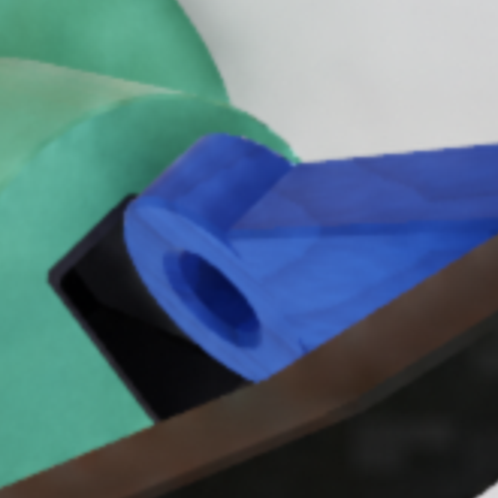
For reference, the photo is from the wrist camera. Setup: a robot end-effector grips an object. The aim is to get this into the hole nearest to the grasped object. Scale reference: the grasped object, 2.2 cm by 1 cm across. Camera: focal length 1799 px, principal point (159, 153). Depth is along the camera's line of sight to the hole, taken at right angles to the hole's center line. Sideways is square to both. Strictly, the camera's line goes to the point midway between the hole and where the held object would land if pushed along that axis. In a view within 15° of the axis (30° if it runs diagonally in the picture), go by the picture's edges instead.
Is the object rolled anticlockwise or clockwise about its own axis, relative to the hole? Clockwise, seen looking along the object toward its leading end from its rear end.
clockwise
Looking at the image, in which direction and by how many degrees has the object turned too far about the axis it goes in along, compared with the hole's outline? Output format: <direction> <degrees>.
clockwise 3.0
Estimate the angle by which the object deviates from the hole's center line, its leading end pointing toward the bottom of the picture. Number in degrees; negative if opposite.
9.9
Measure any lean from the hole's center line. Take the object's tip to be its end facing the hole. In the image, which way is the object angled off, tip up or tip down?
Tip down
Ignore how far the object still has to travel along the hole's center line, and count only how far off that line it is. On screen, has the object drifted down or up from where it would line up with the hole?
Up
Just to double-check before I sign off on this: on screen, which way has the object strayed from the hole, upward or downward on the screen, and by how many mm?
Upward, 6.8 mm
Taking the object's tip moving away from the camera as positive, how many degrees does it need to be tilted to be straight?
-6.6°
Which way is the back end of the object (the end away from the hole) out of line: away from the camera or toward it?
Toward it
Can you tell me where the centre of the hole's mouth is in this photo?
(158, 328)
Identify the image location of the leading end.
(187, 262)
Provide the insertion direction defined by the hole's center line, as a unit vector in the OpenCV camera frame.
[-0.52, -0.14, 0.84]
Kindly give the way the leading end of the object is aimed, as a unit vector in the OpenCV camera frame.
[-0.48, 0.06, 0.87]
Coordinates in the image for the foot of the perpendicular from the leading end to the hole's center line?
(180, 337)
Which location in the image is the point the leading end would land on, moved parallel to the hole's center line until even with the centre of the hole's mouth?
(165, 254)
